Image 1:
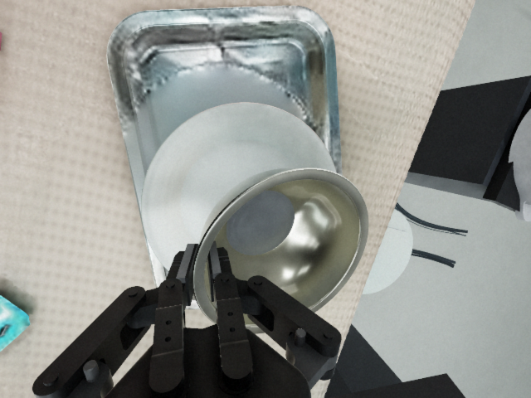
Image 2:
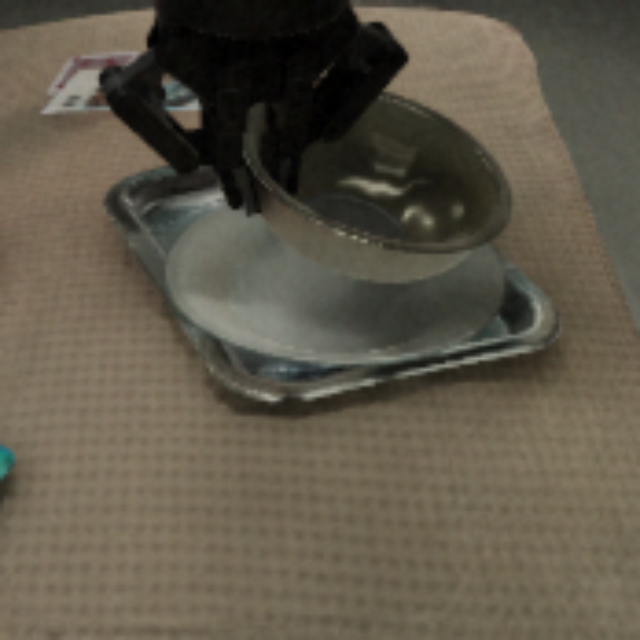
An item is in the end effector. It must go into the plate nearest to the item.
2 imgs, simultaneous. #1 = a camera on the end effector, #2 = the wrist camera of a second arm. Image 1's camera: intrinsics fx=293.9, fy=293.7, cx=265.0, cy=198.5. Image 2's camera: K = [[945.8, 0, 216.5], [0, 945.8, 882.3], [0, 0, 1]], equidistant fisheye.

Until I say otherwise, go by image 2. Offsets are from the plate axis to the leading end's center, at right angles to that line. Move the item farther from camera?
Yes

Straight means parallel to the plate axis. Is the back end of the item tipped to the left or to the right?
right

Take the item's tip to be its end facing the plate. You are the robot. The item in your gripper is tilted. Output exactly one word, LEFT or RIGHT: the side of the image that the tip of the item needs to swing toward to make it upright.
RIGHT

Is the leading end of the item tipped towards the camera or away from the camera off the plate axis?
Away

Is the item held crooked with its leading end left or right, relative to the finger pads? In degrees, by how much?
Left, 12°

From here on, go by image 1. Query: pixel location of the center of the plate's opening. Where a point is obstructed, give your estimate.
[249, 207]

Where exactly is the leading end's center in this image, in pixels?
[261, 223]

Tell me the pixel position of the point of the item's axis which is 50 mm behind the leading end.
[288, 258]

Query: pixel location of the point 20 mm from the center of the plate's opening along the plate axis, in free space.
[254, 213]

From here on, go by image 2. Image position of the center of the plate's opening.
[337, 262]

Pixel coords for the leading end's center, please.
[352, 230]

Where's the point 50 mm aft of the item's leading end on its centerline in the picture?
[378, 163]

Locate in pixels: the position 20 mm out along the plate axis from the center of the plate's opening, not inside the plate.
[337, 233]

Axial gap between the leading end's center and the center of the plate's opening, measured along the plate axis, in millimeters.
Hard to tell at this size: probably 0 to 56 mm. A closer look would settle it.

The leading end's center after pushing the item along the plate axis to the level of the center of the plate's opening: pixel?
[350, 268]

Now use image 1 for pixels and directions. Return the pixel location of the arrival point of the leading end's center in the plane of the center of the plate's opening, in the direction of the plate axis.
[254, 215]

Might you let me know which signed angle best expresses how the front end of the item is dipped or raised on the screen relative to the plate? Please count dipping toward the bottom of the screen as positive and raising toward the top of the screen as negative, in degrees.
-13°
